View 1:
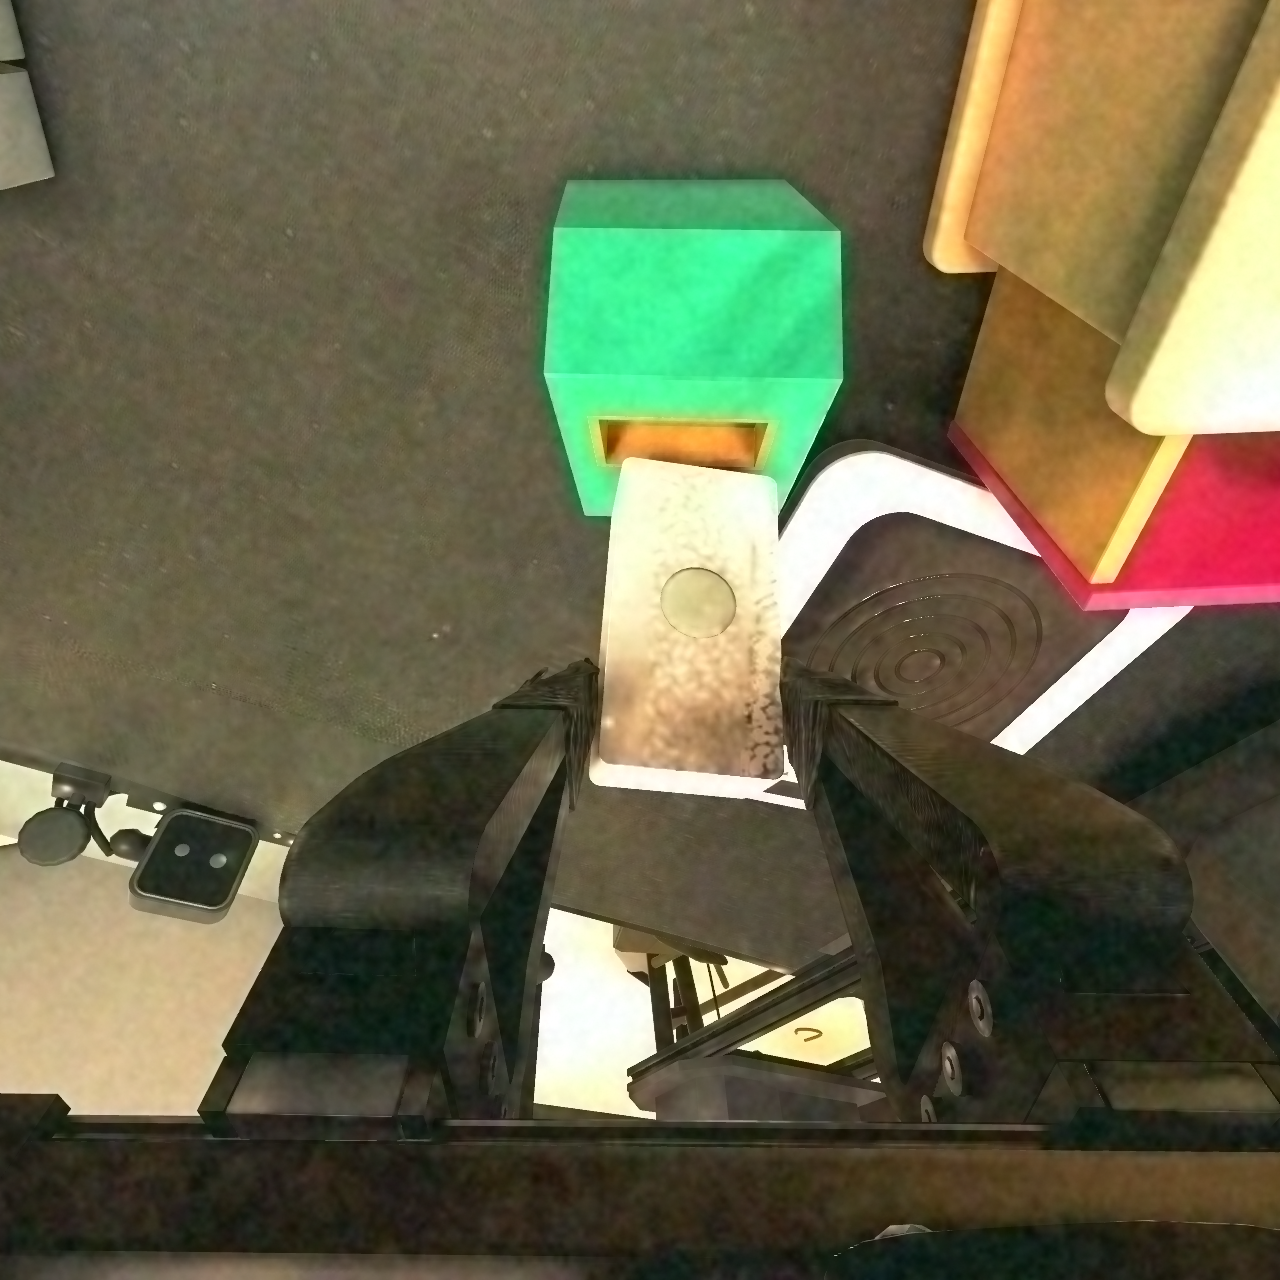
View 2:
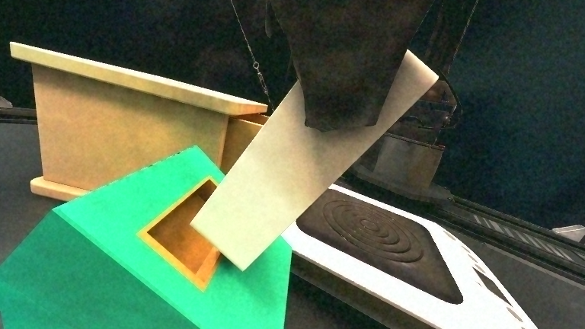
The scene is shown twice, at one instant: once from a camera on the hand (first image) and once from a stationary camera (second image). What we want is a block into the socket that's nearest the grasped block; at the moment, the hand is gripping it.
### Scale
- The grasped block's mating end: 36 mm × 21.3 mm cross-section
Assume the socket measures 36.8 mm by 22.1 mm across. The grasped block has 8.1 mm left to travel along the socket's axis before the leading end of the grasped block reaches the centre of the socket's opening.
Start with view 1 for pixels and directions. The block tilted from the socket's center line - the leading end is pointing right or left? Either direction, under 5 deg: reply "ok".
ok

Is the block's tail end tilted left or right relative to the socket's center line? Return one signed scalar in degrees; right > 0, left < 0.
-1

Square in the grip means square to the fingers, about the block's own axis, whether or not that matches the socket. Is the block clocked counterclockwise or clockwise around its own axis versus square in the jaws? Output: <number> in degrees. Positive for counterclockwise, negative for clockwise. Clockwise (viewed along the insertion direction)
-9

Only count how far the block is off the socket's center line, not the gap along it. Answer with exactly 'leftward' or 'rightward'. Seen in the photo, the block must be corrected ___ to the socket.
leftward

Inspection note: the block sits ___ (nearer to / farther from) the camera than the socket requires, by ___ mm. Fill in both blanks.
Farther from, 8.7 mm

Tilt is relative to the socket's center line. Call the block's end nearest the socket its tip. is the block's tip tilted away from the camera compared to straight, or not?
yes

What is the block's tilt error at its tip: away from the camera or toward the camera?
The tip is off by 12° away from the camera.

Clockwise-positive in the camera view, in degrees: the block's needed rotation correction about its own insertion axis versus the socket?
-10°
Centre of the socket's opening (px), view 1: (681, 444)
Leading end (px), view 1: (691, 492)
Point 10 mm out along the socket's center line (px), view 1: (680, 485)
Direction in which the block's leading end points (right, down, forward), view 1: [0.06, -0.92, 0.39]
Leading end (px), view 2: (241, 221)
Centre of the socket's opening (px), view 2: (207, 220)
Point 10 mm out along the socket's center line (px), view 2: (225, 206)
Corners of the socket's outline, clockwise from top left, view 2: (146, 232), (209, 178), (242, 213), (204, 282)
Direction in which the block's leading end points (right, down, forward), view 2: [-0.63, 0.71, 0.32]
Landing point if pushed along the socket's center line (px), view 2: (226, 231)
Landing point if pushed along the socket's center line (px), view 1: (691, 461)
